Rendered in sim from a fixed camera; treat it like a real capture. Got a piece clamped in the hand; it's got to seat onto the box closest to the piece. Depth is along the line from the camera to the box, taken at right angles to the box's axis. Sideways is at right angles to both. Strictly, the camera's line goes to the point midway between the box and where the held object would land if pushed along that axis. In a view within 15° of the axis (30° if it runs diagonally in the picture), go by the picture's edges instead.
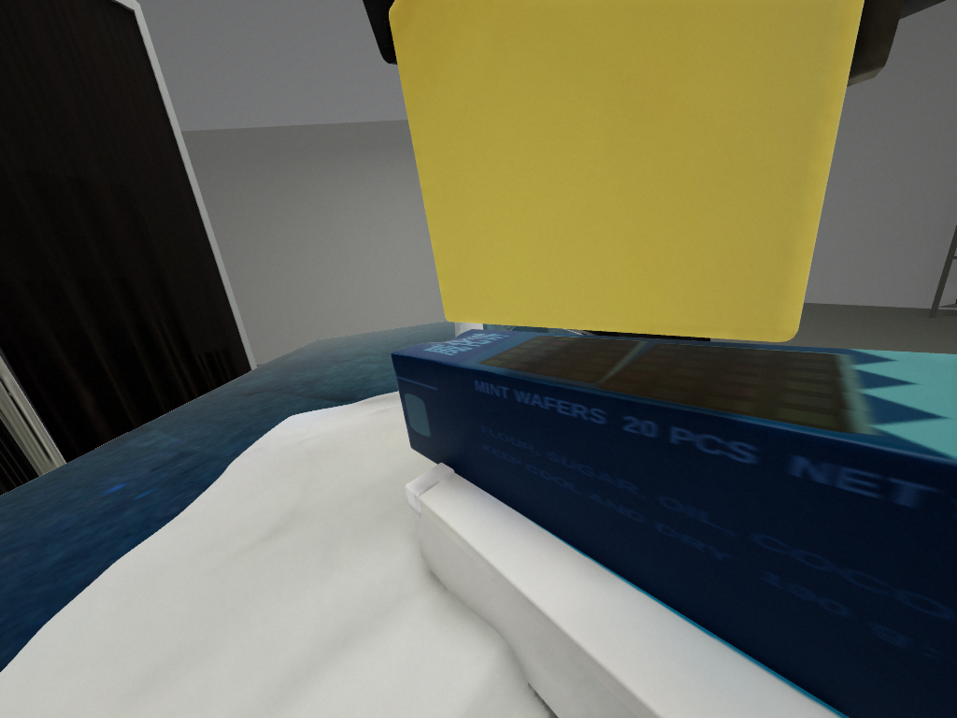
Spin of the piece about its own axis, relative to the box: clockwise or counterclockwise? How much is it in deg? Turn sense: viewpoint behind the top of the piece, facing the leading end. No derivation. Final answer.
1 degree clockwise
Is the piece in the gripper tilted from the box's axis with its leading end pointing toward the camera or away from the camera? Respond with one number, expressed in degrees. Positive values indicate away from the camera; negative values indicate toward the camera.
4
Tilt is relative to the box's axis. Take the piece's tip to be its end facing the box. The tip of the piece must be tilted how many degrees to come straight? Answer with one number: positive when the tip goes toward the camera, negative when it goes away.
+4°
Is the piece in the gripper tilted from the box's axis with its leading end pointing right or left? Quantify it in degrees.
1 degree right
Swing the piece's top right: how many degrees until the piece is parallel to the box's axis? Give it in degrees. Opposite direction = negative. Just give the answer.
1
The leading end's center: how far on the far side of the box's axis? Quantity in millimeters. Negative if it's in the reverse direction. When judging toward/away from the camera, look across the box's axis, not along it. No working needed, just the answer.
0
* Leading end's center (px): (616,296)
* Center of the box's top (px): (624,357)
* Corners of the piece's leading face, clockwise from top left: (444,323), (568,283), (803,267), (794,347)
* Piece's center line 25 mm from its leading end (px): (615,198)
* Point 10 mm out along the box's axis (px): (624,324)
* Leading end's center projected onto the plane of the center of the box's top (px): (616,357)
